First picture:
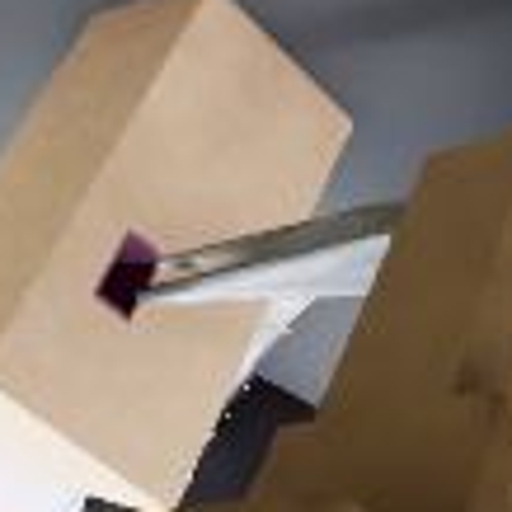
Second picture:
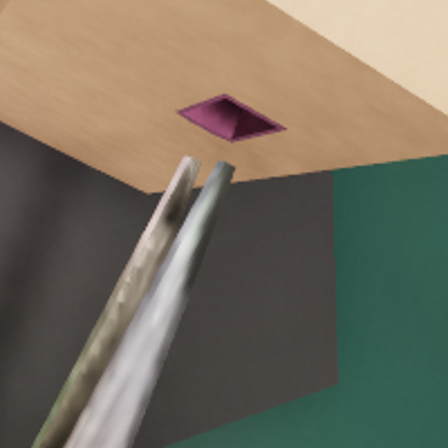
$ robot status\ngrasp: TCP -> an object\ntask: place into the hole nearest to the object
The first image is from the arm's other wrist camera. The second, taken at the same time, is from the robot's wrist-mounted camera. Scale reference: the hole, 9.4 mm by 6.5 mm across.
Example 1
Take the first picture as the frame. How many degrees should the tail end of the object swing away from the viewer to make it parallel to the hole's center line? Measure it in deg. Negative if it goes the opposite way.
-4

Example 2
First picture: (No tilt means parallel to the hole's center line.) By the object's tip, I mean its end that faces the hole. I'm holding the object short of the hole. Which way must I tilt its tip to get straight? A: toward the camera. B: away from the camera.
B

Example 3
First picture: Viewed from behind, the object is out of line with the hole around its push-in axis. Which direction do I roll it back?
Counterclockwise

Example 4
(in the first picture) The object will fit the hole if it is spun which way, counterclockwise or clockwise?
counterclockwise

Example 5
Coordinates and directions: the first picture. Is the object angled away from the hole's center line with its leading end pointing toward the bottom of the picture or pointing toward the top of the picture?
down
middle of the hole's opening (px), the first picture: (129,275)
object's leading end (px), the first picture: (149,279)
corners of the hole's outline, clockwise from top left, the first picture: (129,234), (159,259), (129,317), (97,292)
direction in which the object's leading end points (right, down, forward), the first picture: [-0.70, 0.27, 0.66]
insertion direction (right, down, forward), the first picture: [-0.66, 0.19, 0.73]
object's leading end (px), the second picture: (209,161)
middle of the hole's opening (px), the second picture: (227,120)
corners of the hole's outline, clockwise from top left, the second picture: (181,113), (225,98), (278,128), (229,139)
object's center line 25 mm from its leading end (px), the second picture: (109,385)
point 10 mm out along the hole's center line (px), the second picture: (193,208)
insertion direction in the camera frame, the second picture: [0.37, -0.92, 0.13]
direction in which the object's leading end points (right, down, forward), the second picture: [0.41, -0.91, 0.02]
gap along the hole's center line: 5 mm
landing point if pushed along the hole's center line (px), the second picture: (226,118)
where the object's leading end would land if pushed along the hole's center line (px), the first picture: (130,279)
